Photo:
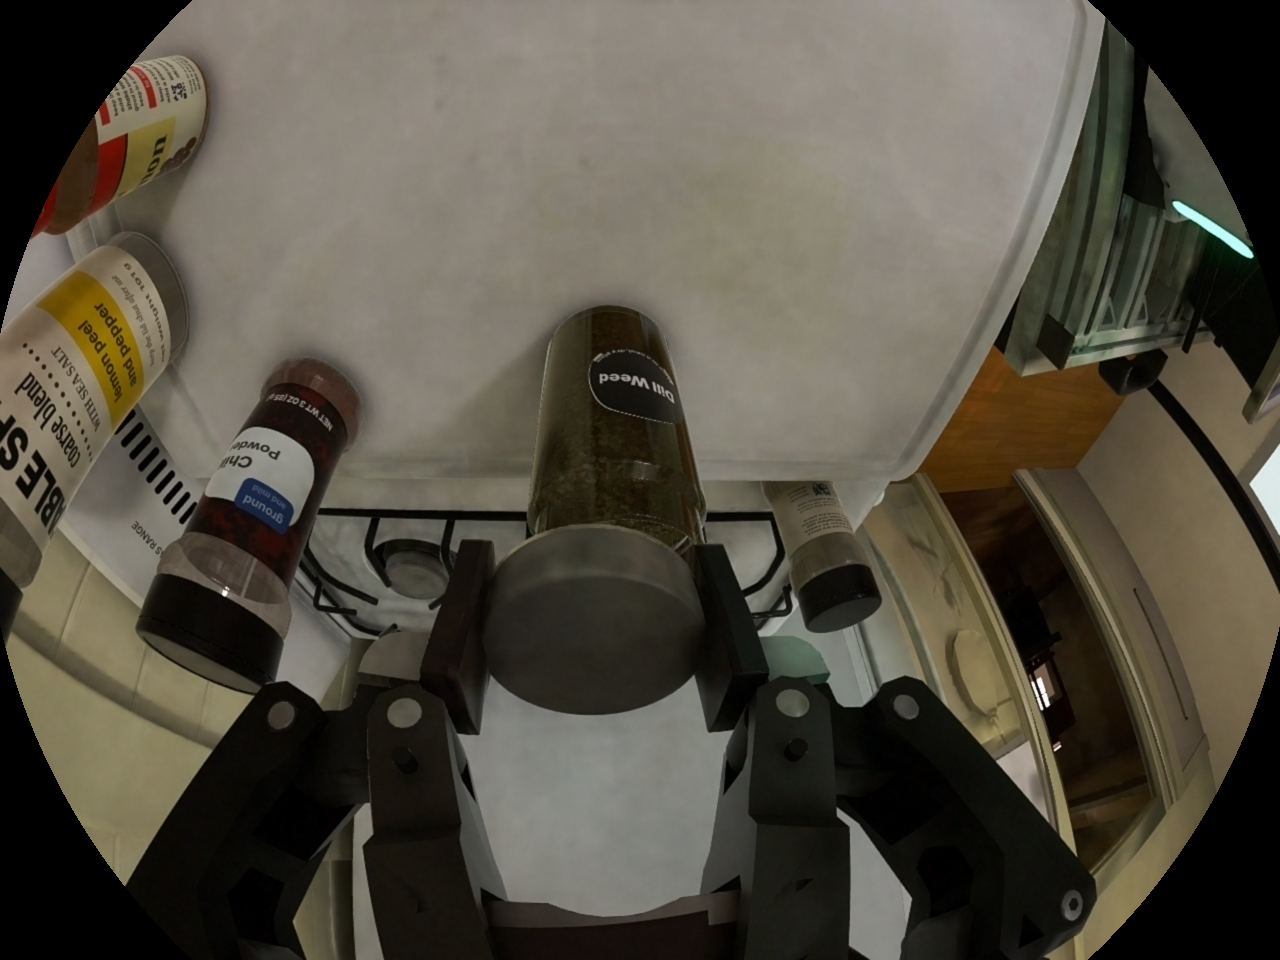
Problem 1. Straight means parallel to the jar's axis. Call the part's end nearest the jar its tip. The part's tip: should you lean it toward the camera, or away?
toward
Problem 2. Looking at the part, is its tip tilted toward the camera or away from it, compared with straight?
away
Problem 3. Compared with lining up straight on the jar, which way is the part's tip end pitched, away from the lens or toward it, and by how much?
Away from the lens, 18°
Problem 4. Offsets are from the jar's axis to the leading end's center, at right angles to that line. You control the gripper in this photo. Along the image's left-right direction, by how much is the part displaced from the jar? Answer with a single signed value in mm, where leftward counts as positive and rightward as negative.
+6.6 mm
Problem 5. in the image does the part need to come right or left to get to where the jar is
right
